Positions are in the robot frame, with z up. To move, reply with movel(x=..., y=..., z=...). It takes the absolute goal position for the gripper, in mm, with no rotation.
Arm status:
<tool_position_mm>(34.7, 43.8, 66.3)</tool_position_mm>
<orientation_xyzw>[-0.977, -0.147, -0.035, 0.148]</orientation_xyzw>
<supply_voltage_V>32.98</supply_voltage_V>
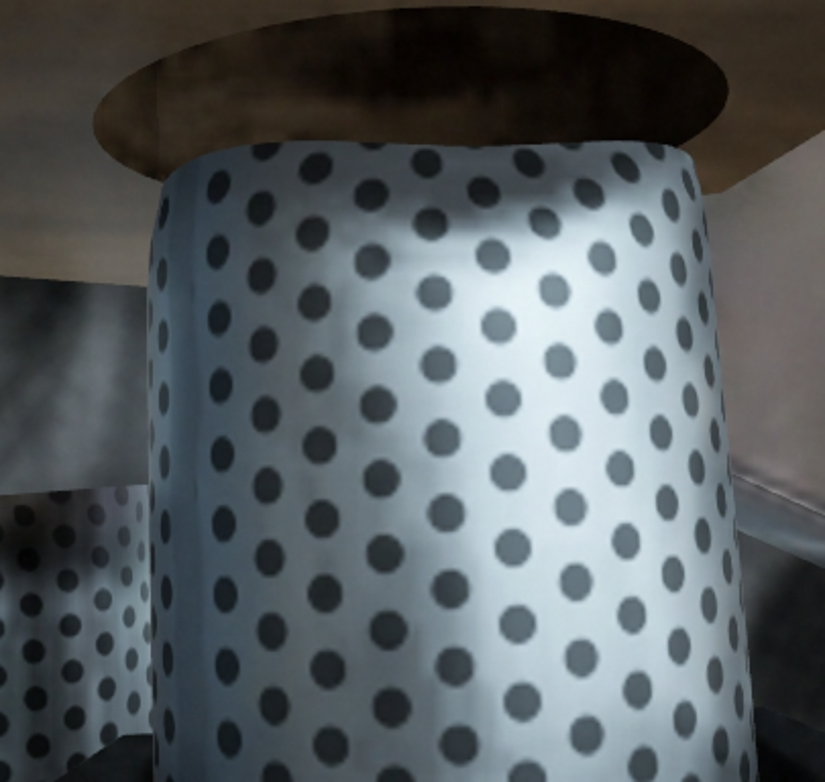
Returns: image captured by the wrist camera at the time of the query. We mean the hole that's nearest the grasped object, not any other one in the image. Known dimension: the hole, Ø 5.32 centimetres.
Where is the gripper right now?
(34.7, 43.8, 66.3)
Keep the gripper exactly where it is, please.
movel(x=34.7, y=43.8, z=66.3)
